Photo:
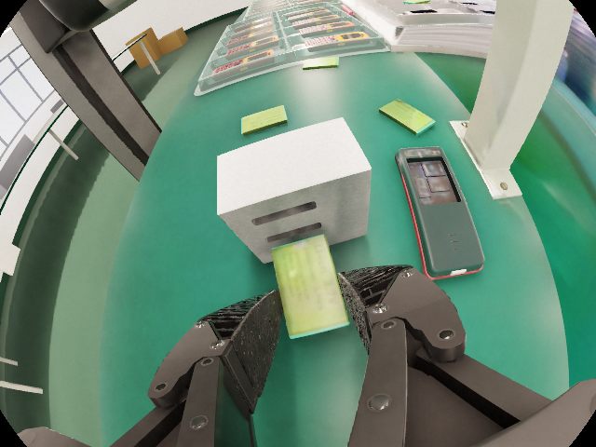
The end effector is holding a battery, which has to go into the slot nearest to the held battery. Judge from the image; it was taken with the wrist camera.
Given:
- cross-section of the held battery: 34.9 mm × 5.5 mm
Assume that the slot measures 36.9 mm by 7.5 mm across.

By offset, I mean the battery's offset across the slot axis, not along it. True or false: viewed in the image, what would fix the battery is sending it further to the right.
False
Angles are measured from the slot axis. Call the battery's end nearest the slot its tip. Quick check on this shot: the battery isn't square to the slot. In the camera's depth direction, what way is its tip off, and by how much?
Toward the camera, 5°
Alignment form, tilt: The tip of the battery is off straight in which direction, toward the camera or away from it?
The tip is off straight by 5° toward the camera.
